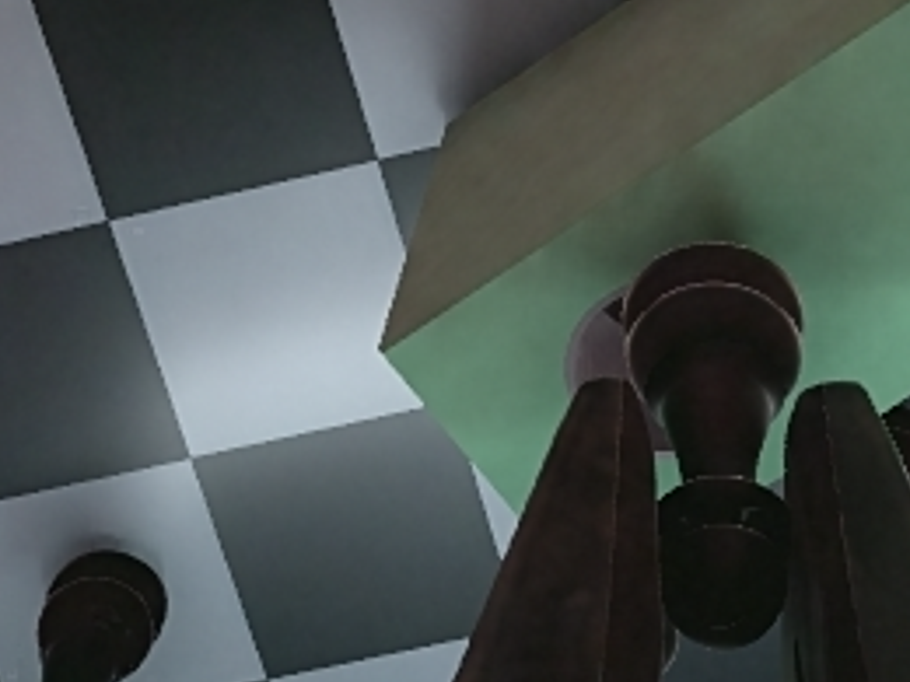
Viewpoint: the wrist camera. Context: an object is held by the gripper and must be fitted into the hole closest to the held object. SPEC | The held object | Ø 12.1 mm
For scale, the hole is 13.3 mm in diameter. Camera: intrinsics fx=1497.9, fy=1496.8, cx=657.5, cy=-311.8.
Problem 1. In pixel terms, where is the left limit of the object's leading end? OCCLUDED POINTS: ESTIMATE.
[622, 309]

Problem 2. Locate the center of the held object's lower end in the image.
[712, 307]

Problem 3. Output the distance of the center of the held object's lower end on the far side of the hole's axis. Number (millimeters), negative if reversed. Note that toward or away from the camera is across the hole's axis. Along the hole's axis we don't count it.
-8.5

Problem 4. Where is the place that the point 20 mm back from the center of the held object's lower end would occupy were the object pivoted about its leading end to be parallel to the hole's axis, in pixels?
[723, 522]

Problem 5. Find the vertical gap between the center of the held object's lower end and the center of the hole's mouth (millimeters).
5.6 mm

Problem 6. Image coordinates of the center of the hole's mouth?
[665, 370]

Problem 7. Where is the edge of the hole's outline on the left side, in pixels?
[573, 372]

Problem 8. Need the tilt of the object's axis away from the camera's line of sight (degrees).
45°

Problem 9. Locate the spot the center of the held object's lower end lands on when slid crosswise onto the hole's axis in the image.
[664, 420]

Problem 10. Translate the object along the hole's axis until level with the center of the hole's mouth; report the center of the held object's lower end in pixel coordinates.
[709, 262]

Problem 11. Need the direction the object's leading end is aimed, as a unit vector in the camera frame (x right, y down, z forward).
[0.00, -0.39, 0.92]

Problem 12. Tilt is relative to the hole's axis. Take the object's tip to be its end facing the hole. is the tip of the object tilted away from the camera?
no

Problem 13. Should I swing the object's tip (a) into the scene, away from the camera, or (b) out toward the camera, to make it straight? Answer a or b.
a
